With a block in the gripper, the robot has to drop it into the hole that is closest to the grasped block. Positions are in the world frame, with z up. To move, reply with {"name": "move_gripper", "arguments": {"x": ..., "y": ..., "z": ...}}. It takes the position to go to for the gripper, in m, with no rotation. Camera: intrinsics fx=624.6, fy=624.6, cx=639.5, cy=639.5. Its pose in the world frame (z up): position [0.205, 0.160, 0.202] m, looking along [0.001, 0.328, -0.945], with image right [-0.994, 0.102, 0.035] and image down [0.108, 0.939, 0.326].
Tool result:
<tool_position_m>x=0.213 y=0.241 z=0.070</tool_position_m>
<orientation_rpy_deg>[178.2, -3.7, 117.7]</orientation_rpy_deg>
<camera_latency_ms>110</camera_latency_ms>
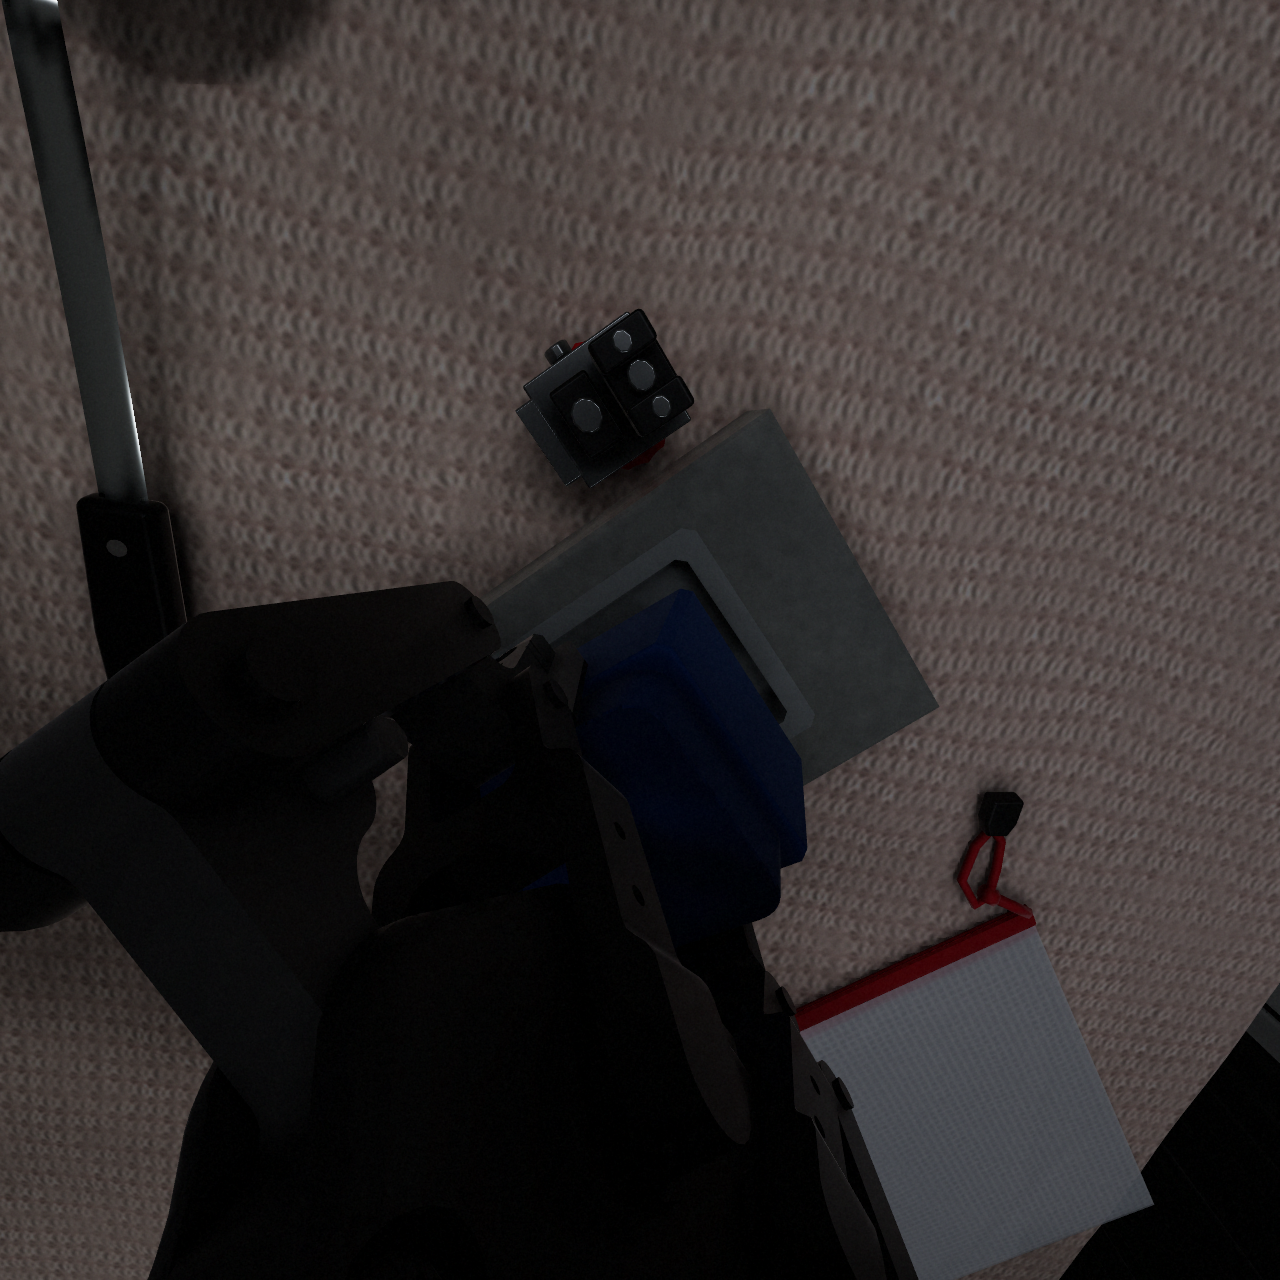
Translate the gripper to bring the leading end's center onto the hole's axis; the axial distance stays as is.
{"name": "move_gripper", "arguments": {"x": 0.213, "y": 0.240, "z": 0.070}}
